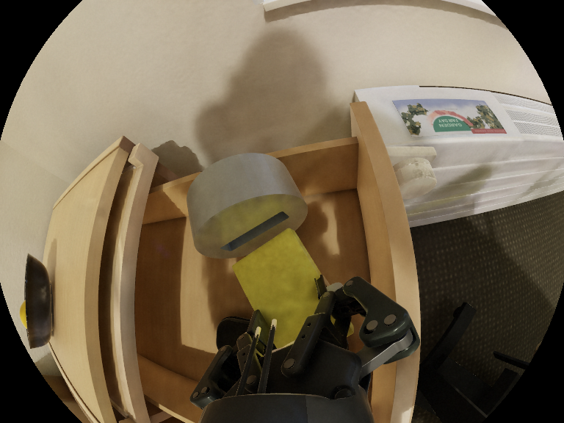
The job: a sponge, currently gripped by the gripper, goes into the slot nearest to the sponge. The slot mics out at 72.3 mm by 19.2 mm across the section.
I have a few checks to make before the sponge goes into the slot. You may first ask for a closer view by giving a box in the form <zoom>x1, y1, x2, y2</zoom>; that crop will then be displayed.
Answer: <zoom>170, 180, 370, 380</zoom>
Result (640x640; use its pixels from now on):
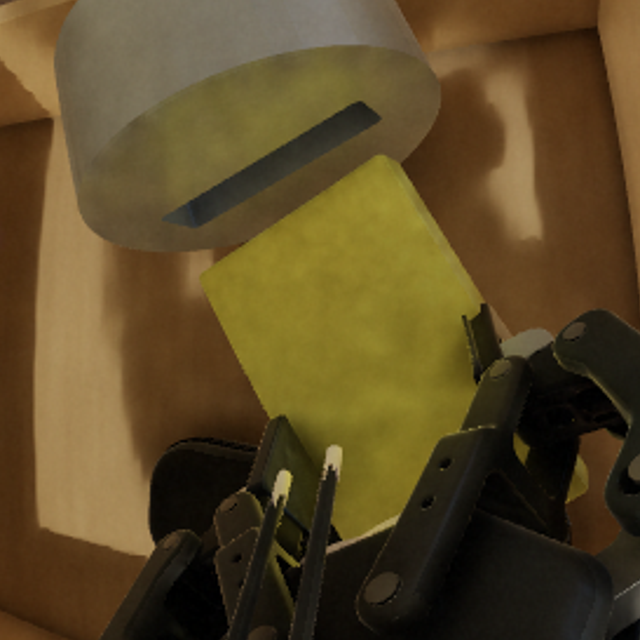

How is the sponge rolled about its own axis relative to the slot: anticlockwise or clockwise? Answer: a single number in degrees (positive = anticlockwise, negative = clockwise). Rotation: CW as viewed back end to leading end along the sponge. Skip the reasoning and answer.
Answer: -0.7
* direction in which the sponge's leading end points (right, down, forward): [-0.50, -0.79, 0.35]
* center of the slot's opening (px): (268, 171)
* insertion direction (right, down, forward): [-0.38, -0.81, 0.45]
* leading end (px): (294, 218)
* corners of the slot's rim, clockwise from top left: (158, 219), (358, 98), (384, 118), (195, 229)
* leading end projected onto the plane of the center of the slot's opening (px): (281, 186)
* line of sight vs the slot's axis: 65.7°

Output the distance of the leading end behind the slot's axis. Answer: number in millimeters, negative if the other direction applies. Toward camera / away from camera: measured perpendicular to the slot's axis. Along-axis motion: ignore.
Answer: 14

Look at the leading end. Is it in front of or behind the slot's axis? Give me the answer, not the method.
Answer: behind
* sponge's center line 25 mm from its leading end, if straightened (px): (323, 292)

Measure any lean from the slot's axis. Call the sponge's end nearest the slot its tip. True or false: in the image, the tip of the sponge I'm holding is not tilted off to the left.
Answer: False

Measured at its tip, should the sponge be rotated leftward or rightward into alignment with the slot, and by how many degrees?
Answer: Rightward, 7.4°

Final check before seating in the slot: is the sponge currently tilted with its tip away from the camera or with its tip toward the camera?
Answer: It is tilted with its tip 4.9° toward the camera.

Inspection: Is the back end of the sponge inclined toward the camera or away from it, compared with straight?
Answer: The back end is inclined 4.9° away from the camera.
